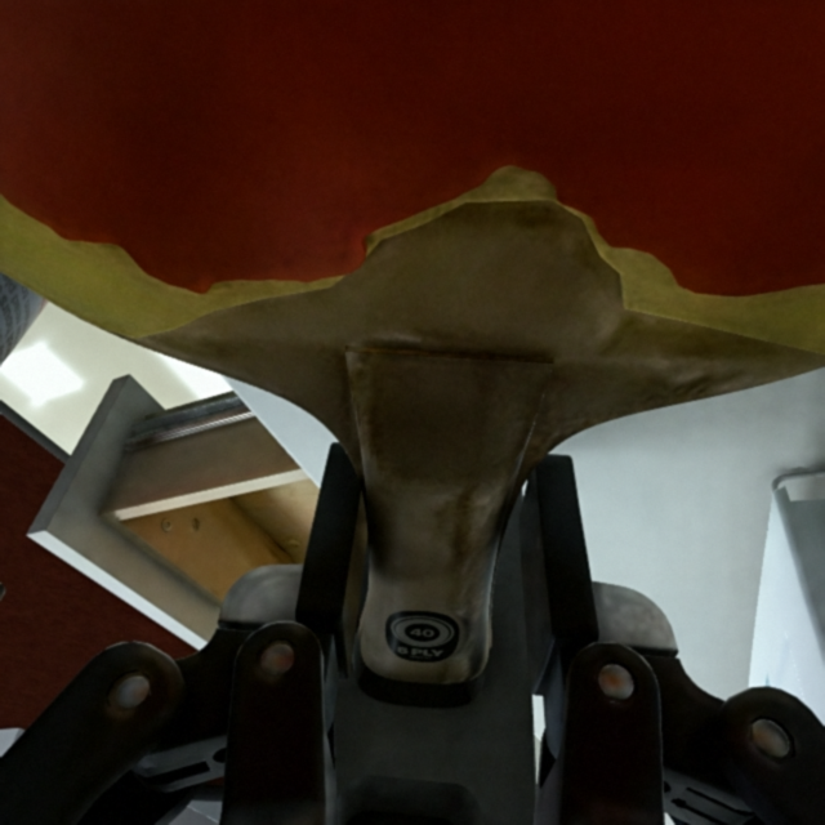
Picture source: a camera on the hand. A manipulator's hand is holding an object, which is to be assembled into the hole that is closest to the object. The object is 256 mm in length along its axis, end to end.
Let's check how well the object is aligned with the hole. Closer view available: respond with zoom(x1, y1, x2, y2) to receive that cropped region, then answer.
zoom(210, 220, 720, 730)
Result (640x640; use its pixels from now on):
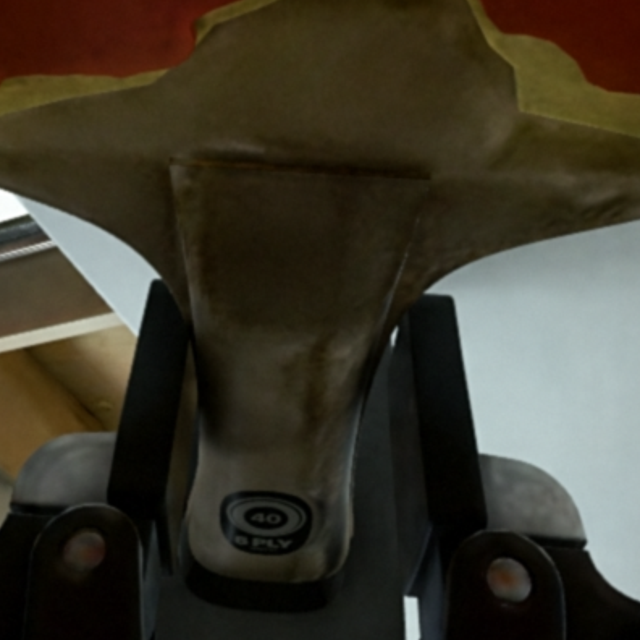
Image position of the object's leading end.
(269, 521)
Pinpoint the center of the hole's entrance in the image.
(263, 543)
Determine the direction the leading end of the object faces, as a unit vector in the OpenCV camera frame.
[-0.04, 0.65, 0.75]
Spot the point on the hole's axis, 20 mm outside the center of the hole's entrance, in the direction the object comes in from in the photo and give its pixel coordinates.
(270, 499)
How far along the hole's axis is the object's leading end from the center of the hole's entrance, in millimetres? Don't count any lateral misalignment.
2.2 mm
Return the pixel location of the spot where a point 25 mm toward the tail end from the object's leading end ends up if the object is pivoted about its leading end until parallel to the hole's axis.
(278, 462)
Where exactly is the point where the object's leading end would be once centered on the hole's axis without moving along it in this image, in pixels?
(263, 539)
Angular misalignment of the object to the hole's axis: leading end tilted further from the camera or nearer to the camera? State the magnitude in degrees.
Further, 2 deg
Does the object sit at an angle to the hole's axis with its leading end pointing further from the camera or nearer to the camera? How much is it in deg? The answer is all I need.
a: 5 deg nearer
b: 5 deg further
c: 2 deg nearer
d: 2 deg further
d
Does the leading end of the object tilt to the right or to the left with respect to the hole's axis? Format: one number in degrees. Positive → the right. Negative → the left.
1
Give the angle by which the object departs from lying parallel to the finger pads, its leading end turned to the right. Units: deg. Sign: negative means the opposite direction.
-1
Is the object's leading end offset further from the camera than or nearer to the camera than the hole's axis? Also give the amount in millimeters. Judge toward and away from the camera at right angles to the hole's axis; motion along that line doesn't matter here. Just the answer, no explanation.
Further, 3.8 mm
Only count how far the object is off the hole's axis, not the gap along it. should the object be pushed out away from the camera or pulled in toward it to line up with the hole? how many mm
pulled in toward the camera, 3.8 mm
